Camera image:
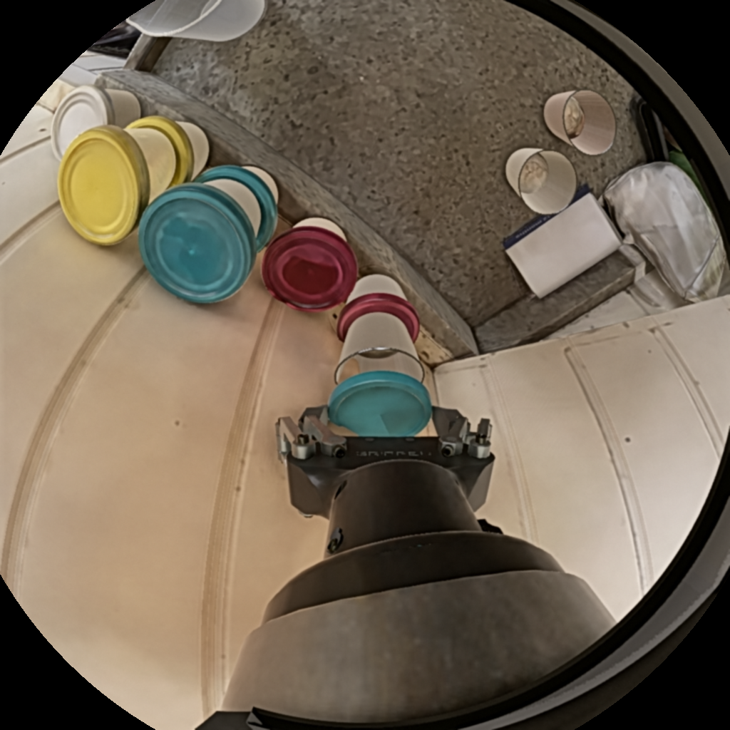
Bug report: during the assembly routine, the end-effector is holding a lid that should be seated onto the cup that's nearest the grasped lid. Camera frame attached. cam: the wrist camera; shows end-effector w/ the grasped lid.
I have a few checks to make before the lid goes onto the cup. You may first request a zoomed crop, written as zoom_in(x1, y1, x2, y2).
zoom_in(280, 310, 440, 470)
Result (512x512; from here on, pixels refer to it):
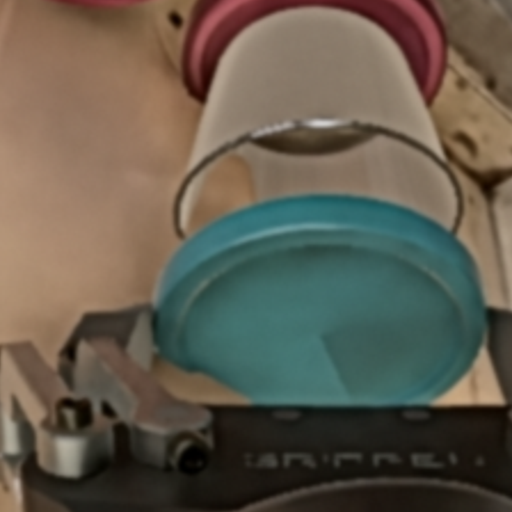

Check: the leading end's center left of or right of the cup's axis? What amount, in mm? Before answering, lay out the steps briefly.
Leading end at [319, 316], cup at [319, 223]
Gap along the axis ≈ 28.8 mm
Pushed straight on, it lands at [315, 222]
Its miss has a component of 3.6 px left
Scale that way ≈ 3.82 px/mm
Offset = 3.6 / 3.82 = 0.9 mm
Answer: Left, 0.9 mm

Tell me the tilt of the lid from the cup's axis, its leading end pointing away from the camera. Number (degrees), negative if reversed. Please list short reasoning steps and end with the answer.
If it were straight, the lid would be seen about 59° from end-on
It's seen about 50° from end-on
Its rear end leans 59 - 50 = 9° towards the camera, so its leading end points away from the camera
Answer: 9
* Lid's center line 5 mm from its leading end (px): [320, 332]
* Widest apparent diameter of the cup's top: 292 px
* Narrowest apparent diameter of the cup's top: 178 px
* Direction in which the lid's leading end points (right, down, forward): [0.00, -0.67, 0.75]
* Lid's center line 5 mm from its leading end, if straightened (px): [320, 333]
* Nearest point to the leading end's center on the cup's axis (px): [323, 317]
